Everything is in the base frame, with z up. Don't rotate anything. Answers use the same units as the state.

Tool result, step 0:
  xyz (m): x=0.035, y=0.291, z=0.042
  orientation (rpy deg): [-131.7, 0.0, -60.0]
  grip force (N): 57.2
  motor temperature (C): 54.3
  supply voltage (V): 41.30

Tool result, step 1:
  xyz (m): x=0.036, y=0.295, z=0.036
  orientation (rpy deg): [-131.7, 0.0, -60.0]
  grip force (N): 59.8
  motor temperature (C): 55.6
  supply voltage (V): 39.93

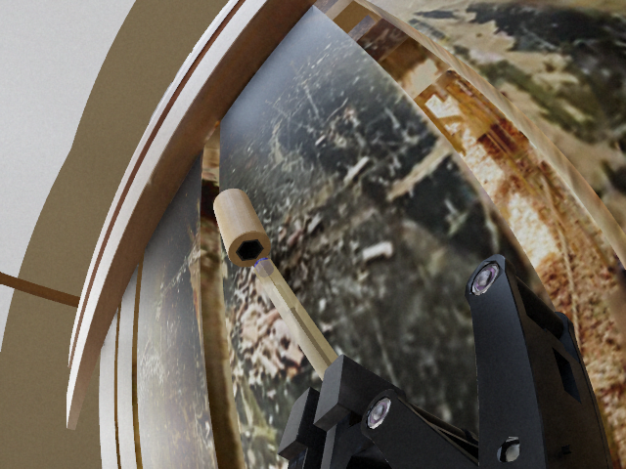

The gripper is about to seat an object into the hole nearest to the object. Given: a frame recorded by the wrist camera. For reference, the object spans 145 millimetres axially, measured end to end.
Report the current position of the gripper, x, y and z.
x=0.036, y=0.295, z=0.036

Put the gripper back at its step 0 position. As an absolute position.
x=0.035, y=0.291, z=0.042

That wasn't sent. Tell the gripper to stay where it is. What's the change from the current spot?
x=0.000, y=0.000, z=0.000
